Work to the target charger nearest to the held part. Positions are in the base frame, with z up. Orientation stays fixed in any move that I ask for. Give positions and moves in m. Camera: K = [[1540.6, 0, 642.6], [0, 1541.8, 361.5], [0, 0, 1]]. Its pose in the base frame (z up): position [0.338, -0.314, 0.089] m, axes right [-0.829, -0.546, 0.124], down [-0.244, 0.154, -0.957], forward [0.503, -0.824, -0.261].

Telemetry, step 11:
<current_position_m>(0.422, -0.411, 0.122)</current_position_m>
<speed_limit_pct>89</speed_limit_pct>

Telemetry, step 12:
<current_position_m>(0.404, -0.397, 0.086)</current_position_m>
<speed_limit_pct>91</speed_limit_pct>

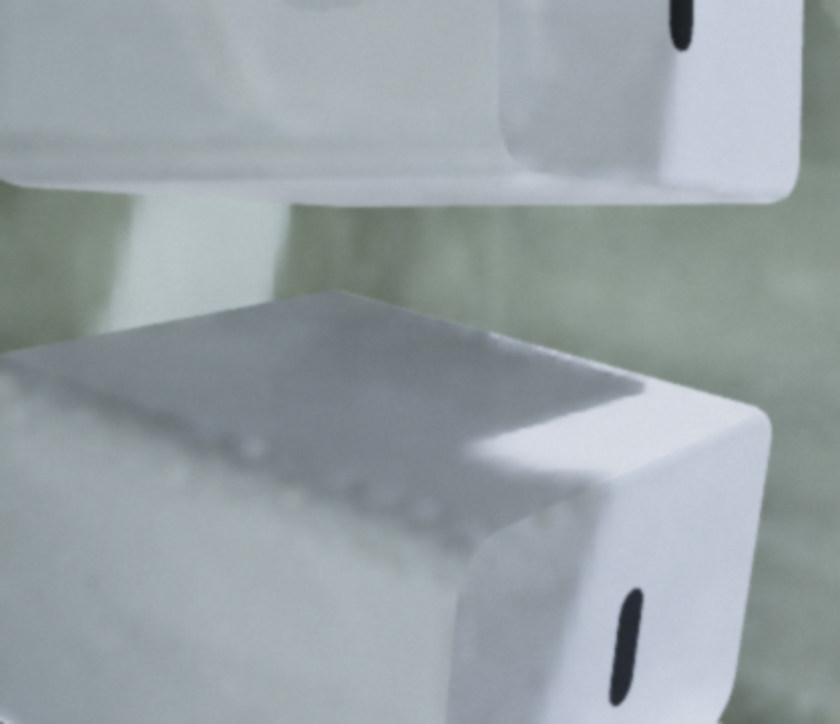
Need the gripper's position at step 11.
(0.422, -0.411, 0.122)
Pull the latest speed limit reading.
91%
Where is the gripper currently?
(0.404, -0.397, 0.086)
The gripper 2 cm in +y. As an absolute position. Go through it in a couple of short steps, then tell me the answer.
Now at (0.404, -0.397, 0.086)
Move by (0.000, 0.020, 0.000)
x: 0.404 + 0.000 = 0.404
y: -0.397 + 0.020 = -0.377
z: 0.086 + 0.000 = 0.086
=> (0.404, -0.377, 0.086)
